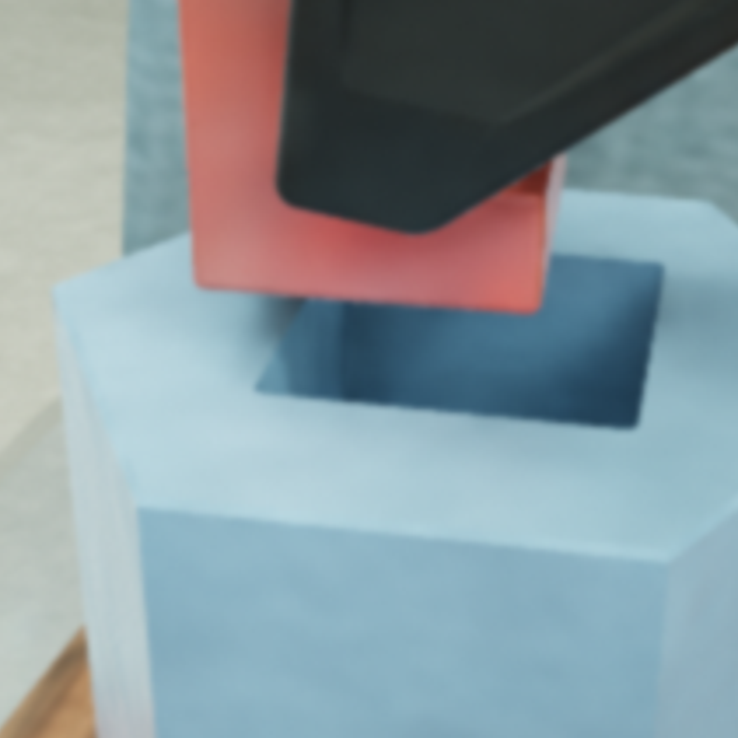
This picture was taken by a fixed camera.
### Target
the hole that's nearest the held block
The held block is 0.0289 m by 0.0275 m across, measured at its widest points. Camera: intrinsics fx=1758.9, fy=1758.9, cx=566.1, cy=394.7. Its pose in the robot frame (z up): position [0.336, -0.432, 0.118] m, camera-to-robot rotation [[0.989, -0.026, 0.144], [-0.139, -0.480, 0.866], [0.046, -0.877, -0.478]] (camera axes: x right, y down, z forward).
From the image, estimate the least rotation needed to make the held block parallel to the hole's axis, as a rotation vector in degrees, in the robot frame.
[0, 0, 0]

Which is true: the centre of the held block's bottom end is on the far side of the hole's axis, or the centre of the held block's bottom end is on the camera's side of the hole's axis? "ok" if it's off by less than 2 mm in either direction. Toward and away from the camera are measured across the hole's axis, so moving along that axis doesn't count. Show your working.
Leading end at (393, 232), hole at (475, 322)
Gap along the axis ≈ 5.8 mm
Pushed straight in, it lands at (393, 294)
Its miss has a component of 26.8 px away from the camera
Scale that way ≈ 5.08 px/mm
Offset = 26.8 / 5.08 = 5.3 mm
Answer: far side

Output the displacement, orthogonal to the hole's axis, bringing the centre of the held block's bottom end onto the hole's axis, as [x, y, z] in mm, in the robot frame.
[6.7, -5.8, 0.0]

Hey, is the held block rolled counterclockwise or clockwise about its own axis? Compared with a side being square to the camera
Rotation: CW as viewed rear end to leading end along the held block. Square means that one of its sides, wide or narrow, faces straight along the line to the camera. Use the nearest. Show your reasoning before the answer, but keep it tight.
Across its leading end, its midline runs from (234, 221) to (553, 244)
Square to the camera, that would run from (230, 230) to (553, 234)
So it's rolled about 9° clockwise
Answer: clockwise

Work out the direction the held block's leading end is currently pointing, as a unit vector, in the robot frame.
[0.00, 0.00, -1.00]

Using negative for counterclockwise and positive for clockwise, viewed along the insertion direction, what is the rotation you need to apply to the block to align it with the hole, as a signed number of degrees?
+3°

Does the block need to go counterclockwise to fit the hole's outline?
No

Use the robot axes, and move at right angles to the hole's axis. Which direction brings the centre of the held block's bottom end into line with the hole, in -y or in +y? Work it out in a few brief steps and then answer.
Move right ≈ 7.1 mm, along [1.00, -0.08, 0.00]
Move away from the camera ≈ -5.3 mm, along [0.08, 1.00, 0.00]
y: 7.1 × -0.08 + -5.3 × 1.0 = -5.9 mm
Answer: -y

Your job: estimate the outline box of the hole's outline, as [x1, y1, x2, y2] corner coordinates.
[251, 234, 665, 430]

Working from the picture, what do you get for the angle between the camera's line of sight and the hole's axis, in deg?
64

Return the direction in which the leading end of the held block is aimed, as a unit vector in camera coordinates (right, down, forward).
[-0.05, 0.88, 0.48]
